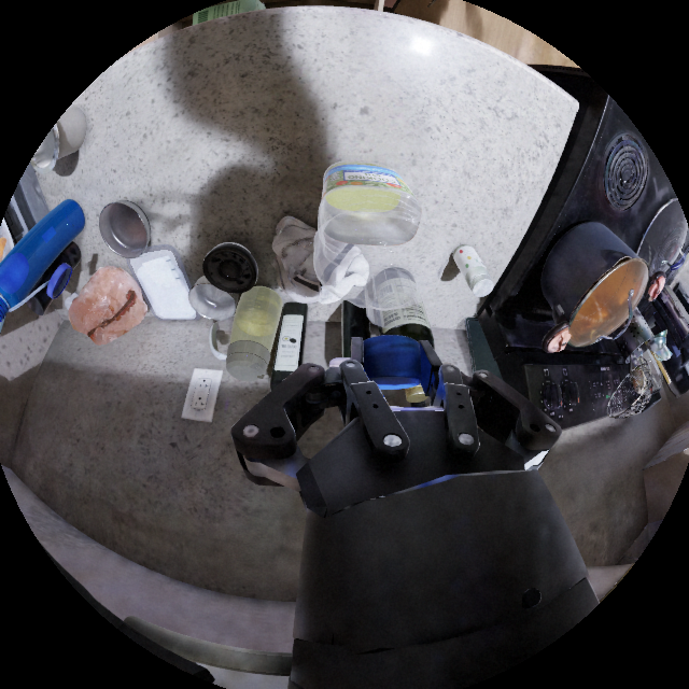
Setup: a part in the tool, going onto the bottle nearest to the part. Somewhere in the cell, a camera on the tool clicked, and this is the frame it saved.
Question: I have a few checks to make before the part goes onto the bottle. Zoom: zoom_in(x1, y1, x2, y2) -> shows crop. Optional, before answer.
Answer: zoom_in(310, 260, 460, 410)
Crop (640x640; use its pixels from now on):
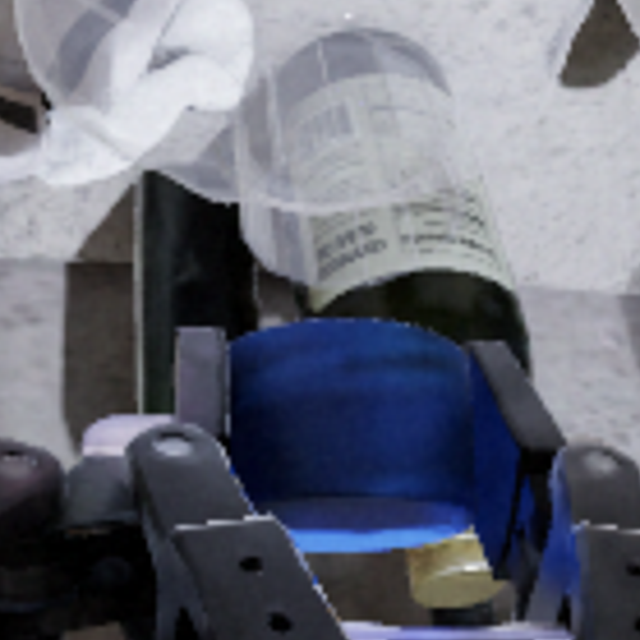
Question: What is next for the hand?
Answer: Swing the part's rear end 7° right and 14° closer to the camera, pivoting on its leading end. Move the part 6.6 mm right and 15.6 mm closer to the camera. Then slide it straight on.
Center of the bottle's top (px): x=355, y=216
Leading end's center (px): x=338, y=366
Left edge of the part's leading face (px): x=209, y=372
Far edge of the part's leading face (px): x=350, y=407
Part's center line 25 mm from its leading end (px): x=340, y=519
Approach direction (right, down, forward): [-0.02, -0.81, 0.58]
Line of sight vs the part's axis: 69°
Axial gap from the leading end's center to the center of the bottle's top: 17.1 mm
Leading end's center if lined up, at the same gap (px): x=371, y=301
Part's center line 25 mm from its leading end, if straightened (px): x=357, y=505
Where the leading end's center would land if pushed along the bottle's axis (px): x=326, y=284
